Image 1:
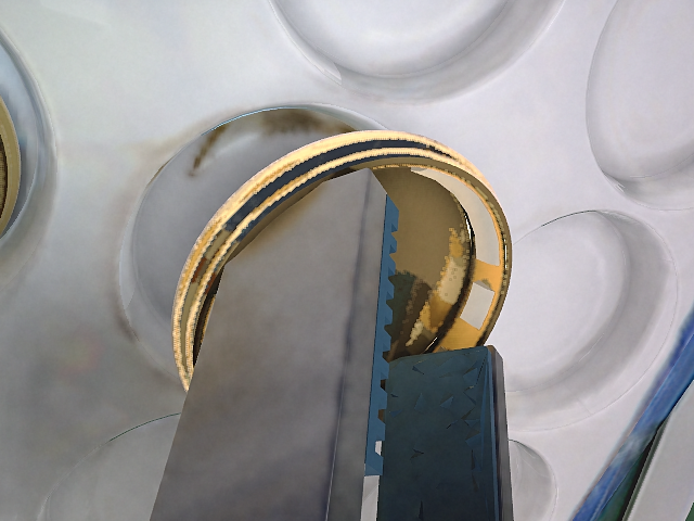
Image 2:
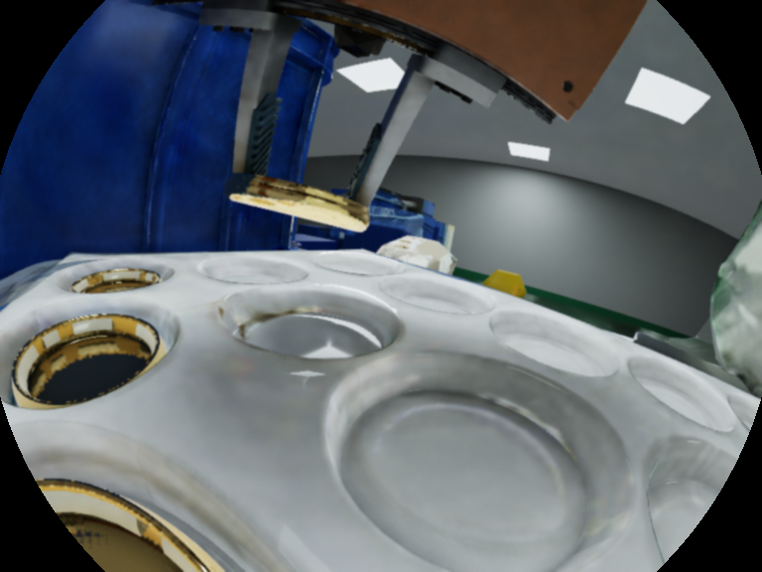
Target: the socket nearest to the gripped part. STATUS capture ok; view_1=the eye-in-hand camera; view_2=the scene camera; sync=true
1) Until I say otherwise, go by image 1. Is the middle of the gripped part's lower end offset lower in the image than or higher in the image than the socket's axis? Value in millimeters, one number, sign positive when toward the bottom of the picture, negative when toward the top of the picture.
-14
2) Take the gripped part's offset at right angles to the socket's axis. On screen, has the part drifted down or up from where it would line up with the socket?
Up
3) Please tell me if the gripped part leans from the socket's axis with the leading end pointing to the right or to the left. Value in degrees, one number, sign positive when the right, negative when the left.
-5.4
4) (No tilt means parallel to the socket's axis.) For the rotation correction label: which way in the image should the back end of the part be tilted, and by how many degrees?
Left, 5.4°
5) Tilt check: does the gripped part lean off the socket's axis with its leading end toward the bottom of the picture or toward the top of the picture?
Up
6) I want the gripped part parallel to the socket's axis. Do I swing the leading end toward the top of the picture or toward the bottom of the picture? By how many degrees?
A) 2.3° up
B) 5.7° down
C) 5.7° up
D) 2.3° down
B
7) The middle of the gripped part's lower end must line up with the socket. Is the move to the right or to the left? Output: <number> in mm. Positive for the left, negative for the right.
-1
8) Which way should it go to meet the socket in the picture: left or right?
Right
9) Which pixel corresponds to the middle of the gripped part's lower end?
[342, 291]
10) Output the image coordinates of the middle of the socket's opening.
[292, 265]
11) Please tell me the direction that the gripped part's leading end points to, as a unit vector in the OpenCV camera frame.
[-0.44, -0.49, 0.75]
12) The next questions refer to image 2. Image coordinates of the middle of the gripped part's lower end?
[293, 214]
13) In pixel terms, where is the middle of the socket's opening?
[311, 309]
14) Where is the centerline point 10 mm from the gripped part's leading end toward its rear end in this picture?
[299, 193]
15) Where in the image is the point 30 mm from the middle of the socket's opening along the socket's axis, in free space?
[318, 243]
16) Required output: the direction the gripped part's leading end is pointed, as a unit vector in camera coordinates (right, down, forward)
[-0.28, 0.94, 0.18]
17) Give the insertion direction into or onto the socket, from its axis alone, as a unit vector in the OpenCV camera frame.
[-0.16, 0.96, 0.23]
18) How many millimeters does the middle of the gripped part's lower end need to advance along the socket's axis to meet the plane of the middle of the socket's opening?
41 mm
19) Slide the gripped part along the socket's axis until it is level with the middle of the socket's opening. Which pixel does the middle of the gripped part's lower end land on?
[285, 302]
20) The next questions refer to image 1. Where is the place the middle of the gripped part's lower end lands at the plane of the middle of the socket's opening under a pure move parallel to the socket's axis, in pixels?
[285, 214]
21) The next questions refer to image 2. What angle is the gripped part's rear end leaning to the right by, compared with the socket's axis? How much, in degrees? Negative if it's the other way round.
7.9
